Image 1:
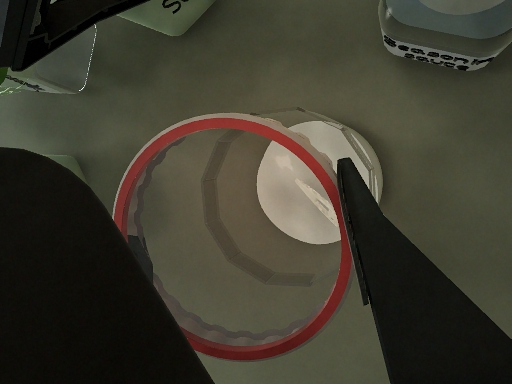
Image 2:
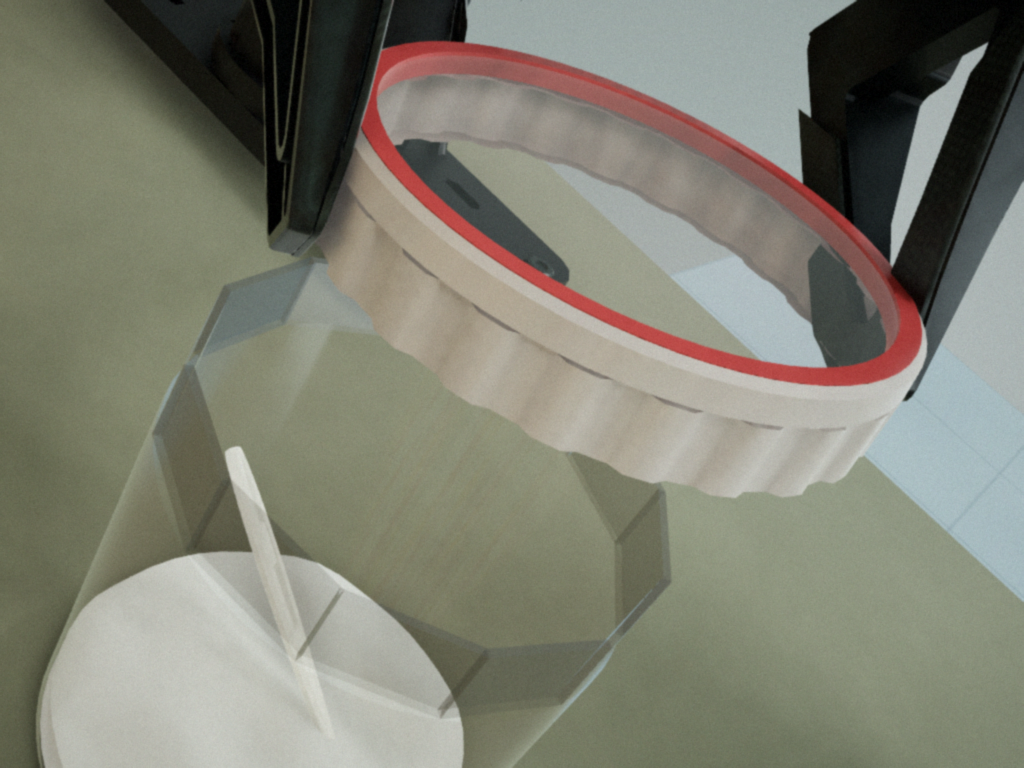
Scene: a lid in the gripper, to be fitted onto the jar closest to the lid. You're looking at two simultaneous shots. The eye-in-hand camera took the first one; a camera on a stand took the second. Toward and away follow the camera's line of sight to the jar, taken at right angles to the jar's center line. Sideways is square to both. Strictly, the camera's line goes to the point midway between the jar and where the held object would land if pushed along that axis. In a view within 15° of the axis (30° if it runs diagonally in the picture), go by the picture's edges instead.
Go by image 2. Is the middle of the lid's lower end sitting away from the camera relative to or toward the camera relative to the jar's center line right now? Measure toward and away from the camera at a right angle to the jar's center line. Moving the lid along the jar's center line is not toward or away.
Away
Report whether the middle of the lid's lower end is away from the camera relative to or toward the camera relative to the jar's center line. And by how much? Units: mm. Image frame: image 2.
10 mm away
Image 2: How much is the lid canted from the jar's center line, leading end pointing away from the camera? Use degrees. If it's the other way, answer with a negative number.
-1
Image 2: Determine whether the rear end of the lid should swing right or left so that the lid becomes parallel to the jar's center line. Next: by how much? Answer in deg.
7° right
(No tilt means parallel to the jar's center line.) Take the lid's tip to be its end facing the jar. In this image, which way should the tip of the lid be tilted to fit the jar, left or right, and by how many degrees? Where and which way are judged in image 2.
Left, 7 degrees
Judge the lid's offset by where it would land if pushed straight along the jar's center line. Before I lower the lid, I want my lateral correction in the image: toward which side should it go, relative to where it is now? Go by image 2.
The left.
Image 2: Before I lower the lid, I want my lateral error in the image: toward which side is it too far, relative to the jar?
The right.
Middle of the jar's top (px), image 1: [280, 199]
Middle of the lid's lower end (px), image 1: [237, 232]
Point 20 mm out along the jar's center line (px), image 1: [265, 206]
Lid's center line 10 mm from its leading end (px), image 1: [229, 239]
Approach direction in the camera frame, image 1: [0.36, -0.11, 0.93]
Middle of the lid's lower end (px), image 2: [597, 286]
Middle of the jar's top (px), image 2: [448, 434]
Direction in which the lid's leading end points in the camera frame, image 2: [-0.38, 0.77, 0.51]
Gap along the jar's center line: 29 mm
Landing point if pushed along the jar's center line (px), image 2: [502, 424]
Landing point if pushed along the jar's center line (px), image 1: [263, 218]
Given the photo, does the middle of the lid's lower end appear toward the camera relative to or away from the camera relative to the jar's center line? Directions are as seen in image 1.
Away
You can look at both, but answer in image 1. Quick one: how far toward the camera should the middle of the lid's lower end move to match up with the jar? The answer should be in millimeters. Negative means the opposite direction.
11
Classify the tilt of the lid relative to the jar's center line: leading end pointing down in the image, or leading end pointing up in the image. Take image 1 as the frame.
Up
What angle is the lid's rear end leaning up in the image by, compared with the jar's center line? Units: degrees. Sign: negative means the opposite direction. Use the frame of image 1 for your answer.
-5
